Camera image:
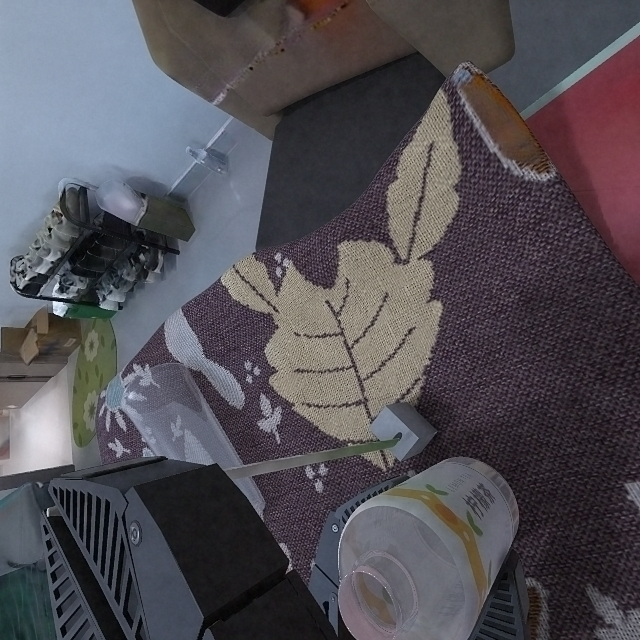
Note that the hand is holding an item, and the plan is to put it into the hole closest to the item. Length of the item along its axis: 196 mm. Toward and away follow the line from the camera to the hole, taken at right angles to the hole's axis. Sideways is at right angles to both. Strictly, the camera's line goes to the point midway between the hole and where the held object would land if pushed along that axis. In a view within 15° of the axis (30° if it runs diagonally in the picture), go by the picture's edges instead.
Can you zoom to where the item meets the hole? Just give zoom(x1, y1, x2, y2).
zoom(350, 400, 450, 500)
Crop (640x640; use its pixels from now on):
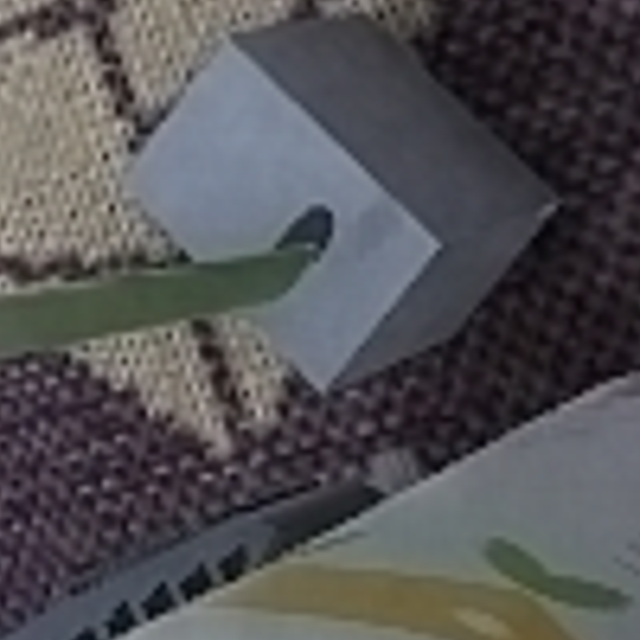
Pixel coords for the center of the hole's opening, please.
[301, 246]
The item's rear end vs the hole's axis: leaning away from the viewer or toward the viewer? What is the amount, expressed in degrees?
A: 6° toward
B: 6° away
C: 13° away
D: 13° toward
B
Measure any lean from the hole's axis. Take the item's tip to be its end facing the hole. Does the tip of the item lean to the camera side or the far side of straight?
It leans to the camera side, by 6°.
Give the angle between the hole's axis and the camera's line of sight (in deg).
27
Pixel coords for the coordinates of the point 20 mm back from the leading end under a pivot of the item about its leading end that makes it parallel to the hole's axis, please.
[208, 304]
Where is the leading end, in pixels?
[294, 274]
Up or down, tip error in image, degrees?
Down 4°
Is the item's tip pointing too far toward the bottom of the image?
Yes
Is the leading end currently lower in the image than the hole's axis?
yes
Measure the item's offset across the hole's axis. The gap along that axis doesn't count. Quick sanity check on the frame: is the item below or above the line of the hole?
Below
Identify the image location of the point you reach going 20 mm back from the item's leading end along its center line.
[187, 295]
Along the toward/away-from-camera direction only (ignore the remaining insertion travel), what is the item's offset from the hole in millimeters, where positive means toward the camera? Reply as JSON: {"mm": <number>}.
{"mm": 3}
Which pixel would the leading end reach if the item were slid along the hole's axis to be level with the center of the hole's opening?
[330, 261]
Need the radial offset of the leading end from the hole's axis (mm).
4
